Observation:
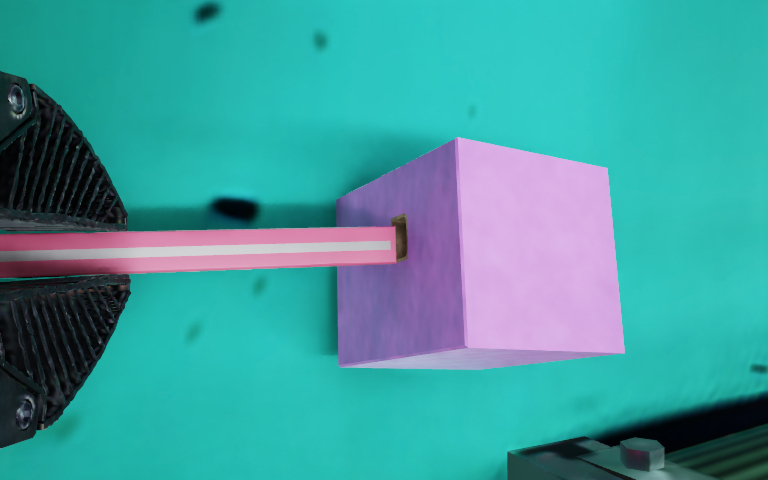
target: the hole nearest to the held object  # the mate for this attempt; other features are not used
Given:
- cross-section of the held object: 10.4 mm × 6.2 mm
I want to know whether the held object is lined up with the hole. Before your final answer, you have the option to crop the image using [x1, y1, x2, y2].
[230, 150, 440, 360]
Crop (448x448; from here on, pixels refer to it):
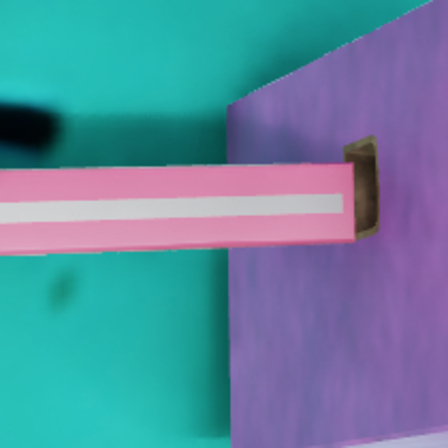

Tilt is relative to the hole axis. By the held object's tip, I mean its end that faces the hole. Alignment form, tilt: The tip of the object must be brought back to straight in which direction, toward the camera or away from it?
The tip must be brought back 10.0° away from the camera.

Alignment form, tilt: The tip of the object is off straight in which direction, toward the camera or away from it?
The tip is off straight by 10.0° toward the camera.

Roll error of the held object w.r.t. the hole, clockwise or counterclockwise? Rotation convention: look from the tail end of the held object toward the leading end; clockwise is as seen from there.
Clockwise

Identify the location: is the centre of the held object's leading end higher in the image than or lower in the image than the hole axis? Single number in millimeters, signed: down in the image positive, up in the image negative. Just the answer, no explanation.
2.1

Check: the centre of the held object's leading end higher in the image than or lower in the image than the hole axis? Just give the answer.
Lower

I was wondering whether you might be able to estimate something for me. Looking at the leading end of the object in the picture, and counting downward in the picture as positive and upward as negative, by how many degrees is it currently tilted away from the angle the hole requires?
-7.6°

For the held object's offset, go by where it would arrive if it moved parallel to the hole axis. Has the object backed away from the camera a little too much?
No

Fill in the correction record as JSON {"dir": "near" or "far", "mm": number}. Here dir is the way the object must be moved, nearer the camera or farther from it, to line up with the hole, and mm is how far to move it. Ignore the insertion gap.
{"dir": "far", "mm": 4.8}

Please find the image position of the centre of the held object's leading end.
(347, 202)

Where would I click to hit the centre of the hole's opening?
(361, 188)

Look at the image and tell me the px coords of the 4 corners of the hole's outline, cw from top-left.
(345, 152), (375, 140), (378, 226), (347, 236)

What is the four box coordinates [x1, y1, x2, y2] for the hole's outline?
[345, 140, 378, 236]

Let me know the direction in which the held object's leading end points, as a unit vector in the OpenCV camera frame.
[0.93, -0.03, 0.36]

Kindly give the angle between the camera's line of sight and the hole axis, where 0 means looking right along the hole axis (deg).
57.5

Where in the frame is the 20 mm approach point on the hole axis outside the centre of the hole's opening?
(230, 173)

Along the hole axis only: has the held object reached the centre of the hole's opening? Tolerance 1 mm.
No

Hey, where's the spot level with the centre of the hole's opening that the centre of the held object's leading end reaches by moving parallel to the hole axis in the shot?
(379, 206)

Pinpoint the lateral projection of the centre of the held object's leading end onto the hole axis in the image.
(330, 185)
